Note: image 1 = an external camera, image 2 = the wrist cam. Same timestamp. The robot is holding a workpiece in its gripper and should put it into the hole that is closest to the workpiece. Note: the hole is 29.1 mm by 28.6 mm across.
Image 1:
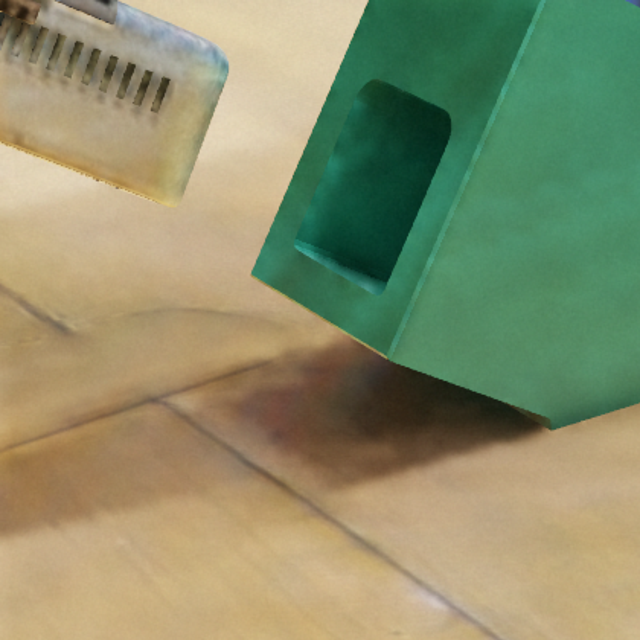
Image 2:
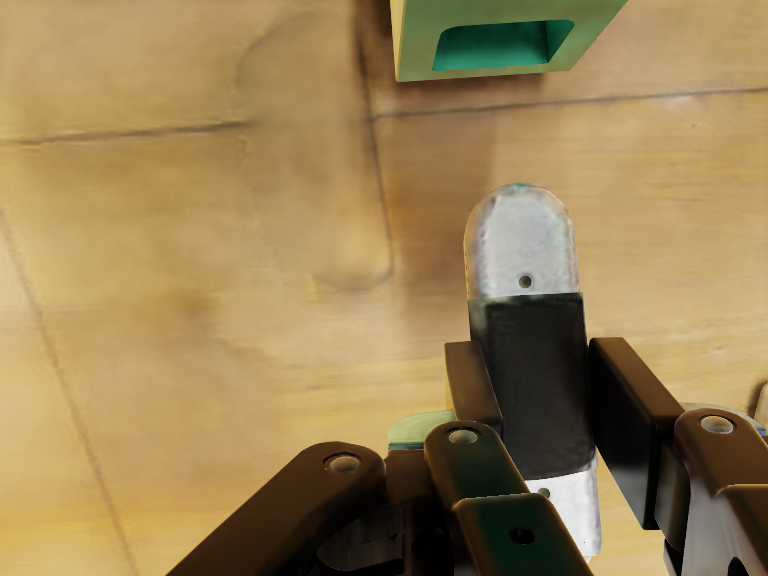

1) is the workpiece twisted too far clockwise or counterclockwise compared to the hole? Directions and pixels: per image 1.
counterclockwise

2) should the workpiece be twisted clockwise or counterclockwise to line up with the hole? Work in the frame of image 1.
clockwise

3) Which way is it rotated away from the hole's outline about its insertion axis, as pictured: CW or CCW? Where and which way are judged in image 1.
CCW

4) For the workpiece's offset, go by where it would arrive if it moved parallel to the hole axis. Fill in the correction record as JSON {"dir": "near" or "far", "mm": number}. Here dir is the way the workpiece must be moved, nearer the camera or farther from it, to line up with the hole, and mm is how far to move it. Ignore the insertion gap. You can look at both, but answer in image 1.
{"dir": "far", "mm": 0.8}

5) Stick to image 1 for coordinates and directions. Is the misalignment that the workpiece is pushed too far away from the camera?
No

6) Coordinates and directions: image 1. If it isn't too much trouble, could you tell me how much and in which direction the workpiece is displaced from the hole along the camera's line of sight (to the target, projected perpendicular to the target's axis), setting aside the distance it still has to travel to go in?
0.8 mm toward the camera

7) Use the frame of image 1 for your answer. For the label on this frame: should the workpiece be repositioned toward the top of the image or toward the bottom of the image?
Top

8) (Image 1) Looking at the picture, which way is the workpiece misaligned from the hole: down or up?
Down

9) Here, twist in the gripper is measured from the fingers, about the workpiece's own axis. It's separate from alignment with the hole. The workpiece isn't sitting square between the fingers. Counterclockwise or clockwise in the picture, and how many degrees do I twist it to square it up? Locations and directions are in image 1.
Clockwise, 4.9°

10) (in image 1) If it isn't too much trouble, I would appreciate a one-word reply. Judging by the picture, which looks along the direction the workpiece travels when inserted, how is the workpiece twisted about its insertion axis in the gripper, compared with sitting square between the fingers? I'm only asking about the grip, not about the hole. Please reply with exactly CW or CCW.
CCW

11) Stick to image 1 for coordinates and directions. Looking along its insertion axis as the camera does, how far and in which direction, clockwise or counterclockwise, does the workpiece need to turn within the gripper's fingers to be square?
It needs to turn 4.9° clockwise in the fingers.
